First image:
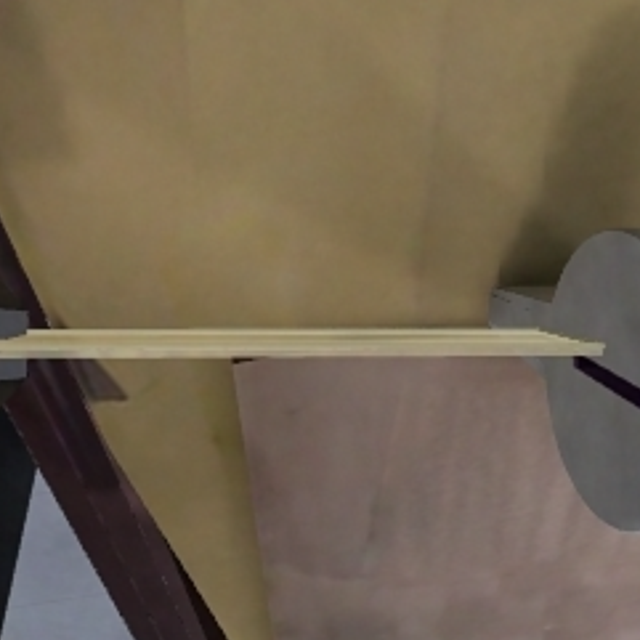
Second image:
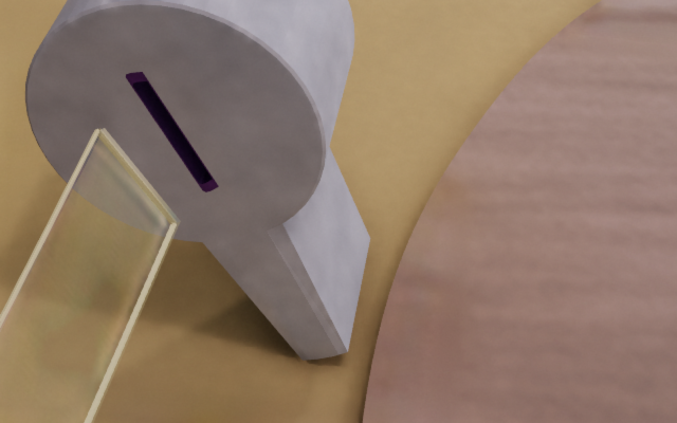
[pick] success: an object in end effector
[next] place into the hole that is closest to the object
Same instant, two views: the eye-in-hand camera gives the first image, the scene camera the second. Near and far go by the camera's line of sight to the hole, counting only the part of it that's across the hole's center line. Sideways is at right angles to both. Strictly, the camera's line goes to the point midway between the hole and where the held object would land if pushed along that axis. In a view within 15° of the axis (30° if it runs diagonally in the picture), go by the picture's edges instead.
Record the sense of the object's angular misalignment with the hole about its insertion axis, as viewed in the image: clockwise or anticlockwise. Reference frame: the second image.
anticlockwise

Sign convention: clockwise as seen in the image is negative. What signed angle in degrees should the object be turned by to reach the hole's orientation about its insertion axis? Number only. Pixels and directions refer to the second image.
-7

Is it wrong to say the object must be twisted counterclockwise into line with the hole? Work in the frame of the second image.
Yes

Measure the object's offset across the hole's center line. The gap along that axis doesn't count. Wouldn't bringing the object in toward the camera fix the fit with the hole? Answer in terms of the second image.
Yes

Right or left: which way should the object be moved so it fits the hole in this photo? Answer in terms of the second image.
right

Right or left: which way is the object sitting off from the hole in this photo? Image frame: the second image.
left
